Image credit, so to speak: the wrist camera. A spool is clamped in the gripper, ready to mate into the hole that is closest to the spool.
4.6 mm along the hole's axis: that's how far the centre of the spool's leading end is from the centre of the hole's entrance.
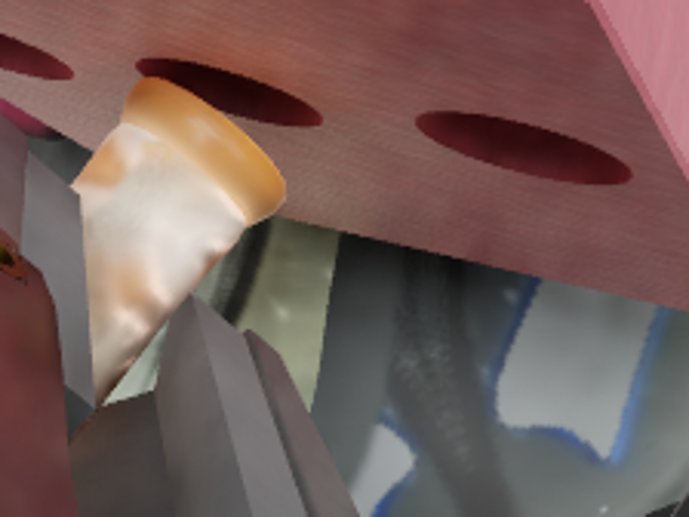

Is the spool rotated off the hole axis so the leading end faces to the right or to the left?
Right
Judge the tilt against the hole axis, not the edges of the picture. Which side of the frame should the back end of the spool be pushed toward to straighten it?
Right
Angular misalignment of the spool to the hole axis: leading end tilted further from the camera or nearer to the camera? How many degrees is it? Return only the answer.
Further, 4°
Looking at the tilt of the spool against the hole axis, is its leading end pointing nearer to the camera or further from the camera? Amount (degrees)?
Further, 4°
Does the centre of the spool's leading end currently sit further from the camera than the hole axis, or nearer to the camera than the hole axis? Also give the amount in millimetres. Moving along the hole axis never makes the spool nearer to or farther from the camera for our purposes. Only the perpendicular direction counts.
Further, 0.2 mm
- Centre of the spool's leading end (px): (215, 135)
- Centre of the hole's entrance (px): (228, 93)
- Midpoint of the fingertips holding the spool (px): (67, 324)
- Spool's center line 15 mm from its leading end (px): (124, 247)
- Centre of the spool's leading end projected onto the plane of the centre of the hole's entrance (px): (228, 94)
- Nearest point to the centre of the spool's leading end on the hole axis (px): (215, 135)
